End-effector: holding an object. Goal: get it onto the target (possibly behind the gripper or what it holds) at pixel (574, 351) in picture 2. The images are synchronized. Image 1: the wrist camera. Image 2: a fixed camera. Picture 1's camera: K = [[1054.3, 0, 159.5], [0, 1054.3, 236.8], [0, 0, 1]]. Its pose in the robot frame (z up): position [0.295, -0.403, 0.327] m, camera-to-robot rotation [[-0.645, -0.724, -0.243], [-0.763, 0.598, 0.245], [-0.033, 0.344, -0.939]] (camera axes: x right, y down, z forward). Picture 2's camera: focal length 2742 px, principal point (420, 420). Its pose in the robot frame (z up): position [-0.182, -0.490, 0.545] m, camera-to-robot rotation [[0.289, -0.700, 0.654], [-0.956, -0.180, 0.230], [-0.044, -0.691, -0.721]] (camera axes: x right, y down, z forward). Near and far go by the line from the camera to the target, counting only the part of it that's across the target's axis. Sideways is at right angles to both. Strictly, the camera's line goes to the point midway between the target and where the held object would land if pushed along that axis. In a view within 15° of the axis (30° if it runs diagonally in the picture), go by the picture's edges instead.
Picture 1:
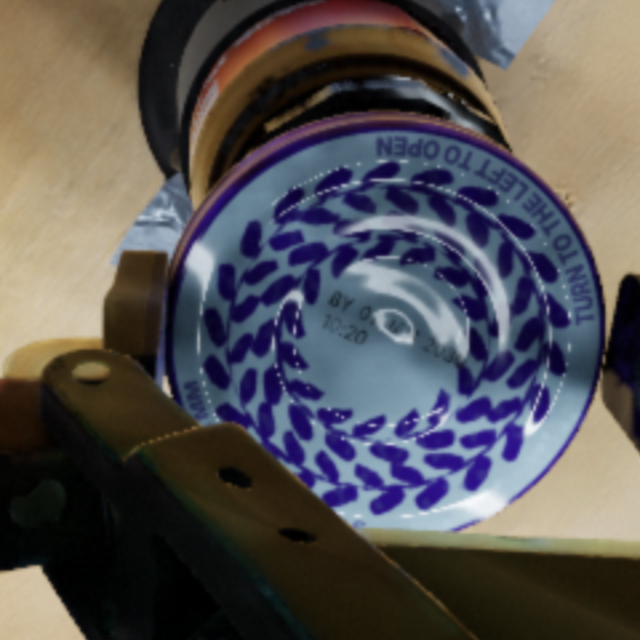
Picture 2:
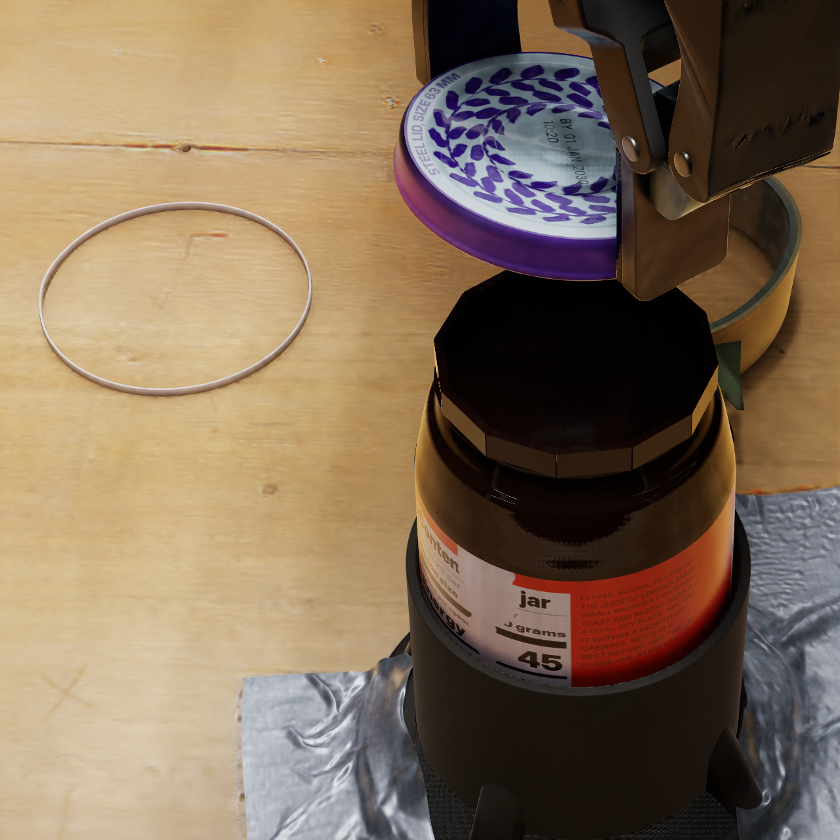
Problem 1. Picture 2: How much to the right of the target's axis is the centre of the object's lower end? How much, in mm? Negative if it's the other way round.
-4
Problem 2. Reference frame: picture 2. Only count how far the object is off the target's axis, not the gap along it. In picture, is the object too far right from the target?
No
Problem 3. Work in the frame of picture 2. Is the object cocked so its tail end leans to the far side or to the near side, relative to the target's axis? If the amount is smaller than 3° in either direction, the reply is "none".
far side
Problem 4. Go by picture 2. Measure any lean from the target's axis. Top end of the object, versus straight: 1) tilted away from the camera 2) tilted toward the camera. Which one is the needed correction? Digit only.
2
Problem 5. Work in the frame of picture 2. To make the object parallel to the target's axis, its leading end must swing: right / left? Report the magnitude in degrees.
right, 8°
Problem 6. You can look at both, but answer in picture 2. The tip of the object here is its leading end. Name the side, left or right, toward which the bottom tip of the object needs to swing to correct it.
right
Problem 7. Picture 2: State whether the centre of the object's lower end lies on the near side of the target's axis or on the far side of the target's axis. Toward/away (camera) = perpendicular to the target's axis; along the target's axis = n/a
far side
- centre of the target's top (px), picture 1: (378, 238)
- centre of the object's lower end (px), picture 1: (374, 326)
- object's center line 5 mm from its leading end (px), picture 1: (379, 335)
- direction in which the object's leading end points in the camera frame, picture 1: [0.02, -0.18, 0.98]
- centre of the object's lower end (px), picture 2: (556, 178)
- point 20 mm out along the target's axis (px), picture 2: (574, 282)
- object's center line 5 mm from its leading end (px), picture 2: (559, 159)
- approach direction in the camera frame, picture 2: [0.04, 0.69, 0.72]
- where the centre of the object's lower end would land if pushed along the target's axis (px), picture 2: (557, 329)
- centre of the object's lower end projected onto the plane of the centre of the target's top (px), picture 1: (339, 233)
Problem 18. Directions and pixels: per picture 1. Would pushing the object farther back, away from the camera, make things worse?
No
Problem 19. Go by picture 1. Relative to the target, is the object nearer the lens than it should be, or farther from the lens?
Nearer
